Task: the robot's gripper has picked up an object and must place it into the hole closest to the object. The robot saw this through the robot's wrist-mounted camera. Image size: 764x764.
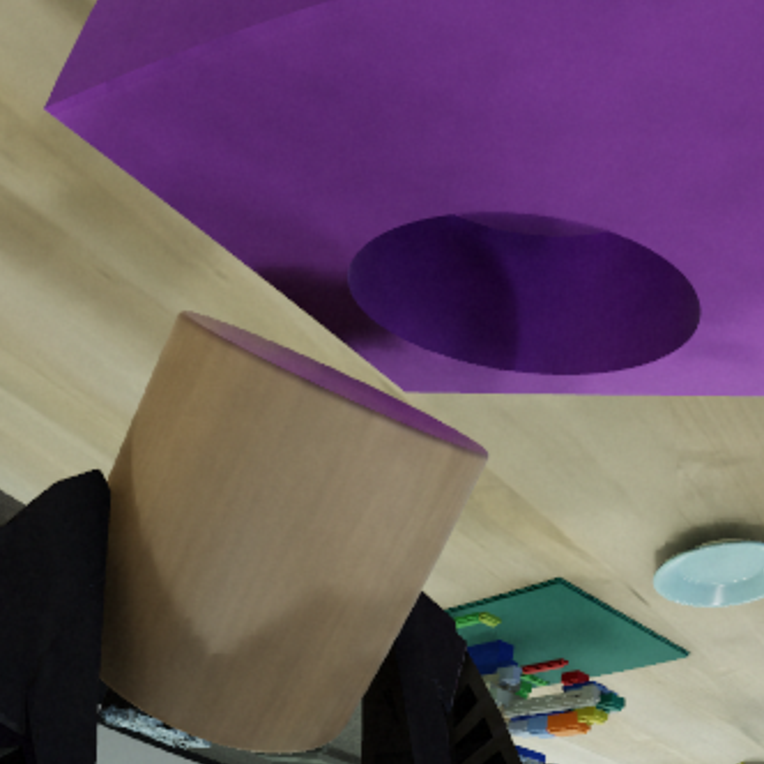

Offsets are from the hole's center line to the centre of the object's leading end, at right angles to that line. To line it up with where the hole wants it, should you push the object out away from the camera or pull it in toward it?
Pull in
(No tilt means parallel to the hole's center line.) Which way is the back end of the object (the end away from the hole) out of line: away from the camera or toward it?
Away from the camera
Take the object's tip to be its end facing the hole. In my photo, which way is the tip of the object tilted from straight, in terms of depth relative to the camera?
Toward the camera
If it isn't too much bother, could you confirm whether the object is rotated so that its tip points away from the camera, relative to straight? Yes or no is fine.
No
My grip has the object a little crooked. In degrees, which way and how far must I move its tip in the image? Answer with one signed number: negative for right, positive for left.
15°
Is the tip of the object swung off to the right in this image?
Yes.
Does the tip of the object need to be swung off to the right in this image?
No.
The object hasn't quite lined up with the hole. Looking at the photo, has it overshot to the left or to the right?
It has overshot to the left.
